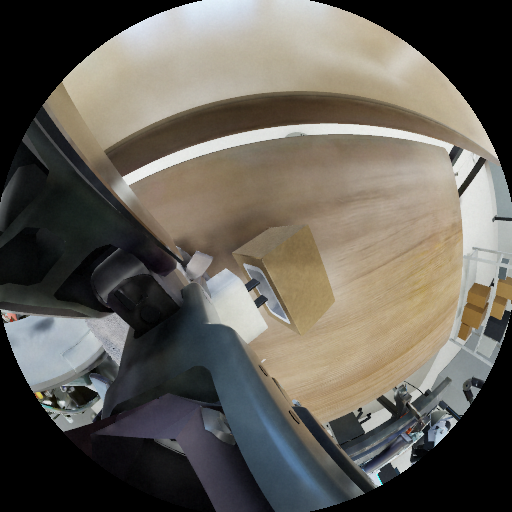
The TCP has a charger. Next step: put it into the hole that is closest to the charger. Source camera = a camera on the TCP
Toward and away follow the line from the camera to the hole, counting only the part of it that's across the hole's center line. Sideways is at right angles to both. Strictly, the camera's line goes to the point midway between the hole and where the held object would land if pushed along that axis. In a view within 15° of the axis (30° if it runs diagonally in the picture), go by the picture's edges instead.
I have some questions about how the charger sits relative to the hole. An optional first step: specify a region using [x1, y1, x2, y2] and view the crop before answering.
[200, 210, 350, 360]
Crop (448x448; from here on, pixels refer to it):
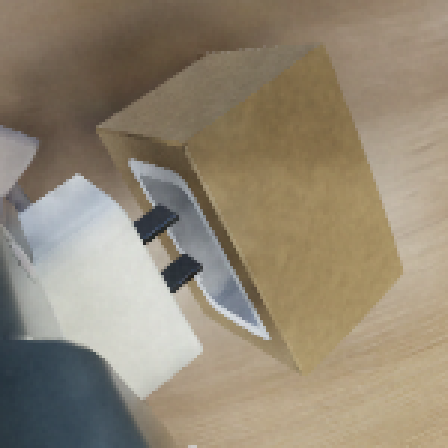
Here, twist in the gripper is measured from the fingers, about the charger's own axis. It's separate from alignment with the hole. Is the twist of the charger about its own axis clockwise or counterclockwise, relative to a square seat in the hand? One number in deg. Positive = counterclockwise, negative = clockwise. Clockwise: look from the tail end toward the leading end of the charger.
-15
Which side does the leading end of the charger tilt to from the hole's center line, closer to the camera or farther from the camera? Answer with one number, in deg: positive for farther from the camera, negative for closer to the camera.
-1
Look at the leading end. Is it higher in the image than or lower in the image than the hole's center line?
Higher
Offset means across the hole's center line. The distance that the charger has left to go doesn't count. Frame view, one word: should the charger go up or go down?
down
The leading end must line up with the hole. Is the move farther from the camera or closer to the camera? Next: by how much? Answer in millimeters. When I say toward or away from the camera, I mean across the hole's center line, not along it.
Hard to tell from this view: probably between 13.0 mm farther and 23.0 mm farther. A closer look or another angle would help.
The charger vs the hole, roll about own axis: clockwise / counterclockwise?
Clockwise
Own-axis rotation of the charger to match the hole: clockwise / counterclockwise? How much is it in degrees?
Counterclockwise, 9°
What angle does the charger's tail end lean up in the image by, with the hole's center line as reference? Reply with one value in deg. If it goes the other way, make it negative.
0
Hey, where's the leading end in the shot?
(182, 236)
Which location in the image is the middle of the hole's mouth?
(199, 252)
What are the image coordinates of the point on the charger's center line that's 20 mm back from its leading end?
(94, 303)
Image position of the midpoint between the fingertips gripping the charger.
(29, 331)
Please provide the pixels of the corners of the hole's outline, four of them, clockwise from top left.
(136, 172), (184, 187), (263, 331), (211, 300)
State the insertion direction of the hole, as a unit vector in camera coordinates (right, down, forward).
[0.76, -0.54, 0.36]
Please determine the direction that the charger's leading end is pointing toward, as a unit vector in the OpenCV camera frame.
[0.77, -0.54, 0.34]
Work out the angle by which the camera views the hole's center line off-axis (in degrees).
74°
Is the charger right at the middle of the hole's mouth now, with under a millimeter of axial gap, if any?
No
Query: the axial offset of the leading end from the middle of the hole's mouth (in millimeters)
5.0 mm
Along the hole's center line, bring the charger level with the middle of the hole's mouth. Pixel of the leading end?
(203, 220)
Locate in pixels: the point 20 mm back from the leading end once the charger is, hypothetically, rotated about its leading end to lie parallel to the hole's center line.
(95, 304)
